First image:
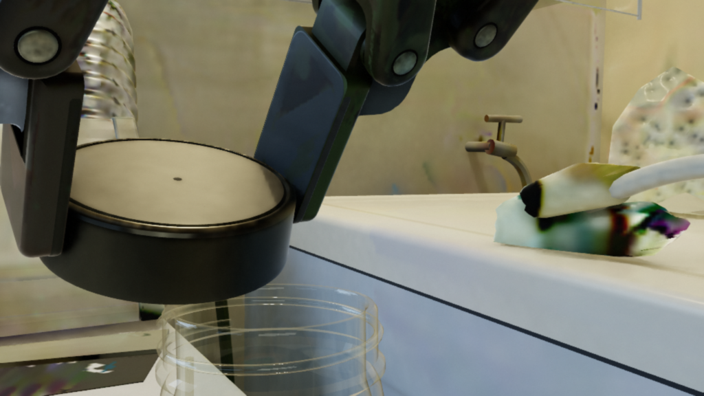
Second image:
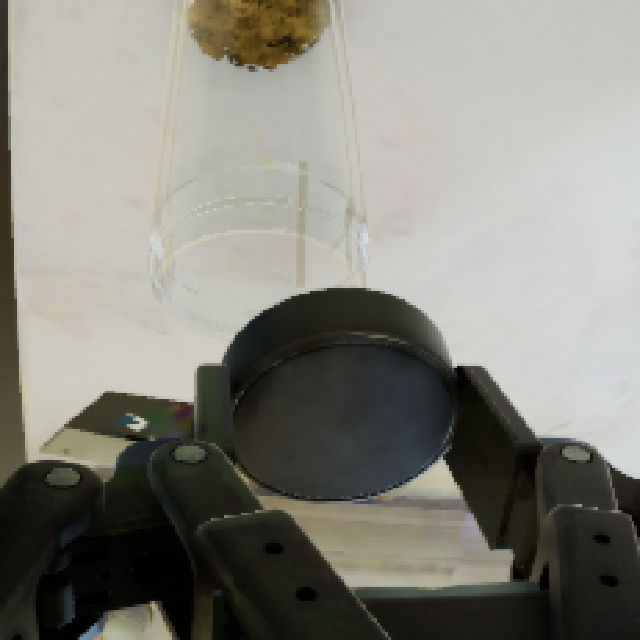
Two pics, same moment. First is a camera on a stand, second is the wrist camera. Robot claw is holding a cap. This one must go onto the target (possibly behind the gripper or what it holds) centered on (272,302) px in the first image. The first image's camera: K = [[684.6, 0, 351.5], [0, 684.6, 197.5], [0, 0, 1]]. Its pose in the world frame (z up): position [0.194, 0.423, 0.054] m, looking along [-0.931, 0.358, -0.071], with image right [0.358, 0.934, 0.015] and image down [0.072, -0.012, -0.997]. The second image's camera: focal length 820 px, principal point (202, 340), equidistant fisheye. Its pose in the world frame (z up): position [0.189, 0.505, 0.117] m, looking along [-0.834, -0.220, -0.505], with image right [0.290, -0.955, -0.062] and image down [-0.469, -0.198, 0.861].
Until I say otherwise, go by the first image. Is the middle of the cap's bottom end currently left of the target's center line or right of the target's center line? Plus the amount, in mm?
left, 21.5 mm

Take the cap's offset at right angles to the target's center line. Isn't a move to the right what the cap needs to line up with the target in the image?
Yes

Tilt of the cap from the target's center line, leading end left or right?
left

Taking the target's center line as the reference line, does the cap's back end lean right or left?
right

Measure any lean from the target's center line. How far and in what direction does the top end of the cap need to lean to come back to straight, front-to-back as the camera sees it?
19° away from the camera

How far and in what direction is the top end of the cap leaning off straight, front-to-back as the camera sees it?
19° toward the camera
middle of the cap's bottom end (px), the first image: (167, 241)
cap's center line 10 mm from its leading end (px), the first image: (171, 197)
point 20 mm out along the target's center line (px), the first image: (273, 207)
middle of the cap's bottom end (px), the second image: (335, 380)
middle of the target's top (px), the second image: (257, 293)
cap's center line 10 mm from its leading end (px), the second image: (340, 413)
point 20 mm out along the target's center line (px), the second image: (254, 379)
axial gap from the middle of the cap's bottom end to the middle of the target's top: 12.7 mm
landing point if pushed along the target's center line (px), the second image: (334, 329)
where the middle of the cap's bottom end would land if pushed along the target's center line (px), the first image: (168, 301)

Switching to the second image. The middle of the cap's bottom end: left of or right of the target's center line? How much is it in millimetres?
right, 16.4 mm
